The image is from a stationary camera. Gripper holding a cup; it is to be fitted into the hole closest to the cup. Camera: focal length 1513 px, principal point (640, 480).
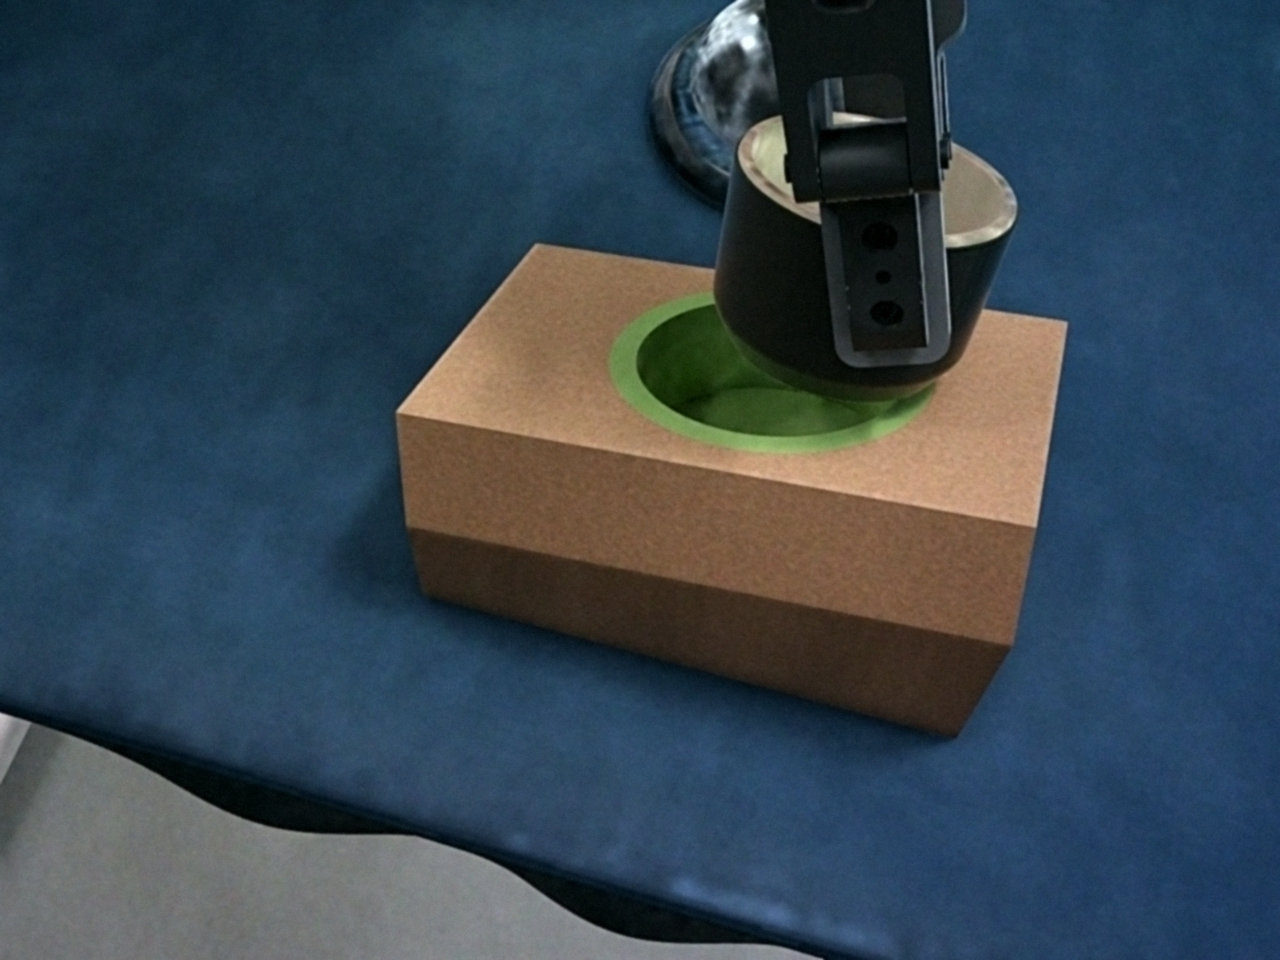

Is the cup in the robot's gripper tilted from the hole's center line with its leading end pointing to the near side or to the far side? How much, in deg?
Far side, 1°

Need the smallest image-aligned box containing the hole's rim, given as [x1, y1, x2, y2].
[635, 299, 907, 436]

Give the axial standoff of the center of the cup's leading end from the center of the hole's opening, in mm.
6.9 mm

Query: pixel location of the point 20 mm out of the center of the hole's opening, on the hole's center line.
(776, 283)

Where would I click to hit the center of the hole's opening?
(771, 363)

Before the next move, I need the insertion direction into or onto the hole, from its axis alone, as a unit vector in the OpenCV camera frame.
[-0.01, 0.82, 0.57]

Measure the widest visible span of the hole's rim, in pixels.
272 px

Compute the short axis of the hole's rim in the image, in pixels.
136 px

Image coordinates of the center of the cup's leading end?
(831, 342)

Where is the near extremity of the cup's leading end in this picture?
(827, 401)

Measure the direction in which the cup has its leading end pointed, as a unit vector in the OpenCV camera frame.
[-0.16, 0.79, 0.59]

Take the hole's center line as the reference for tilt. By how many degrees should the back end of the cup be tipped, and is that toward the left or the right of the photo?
9°, toward the left.
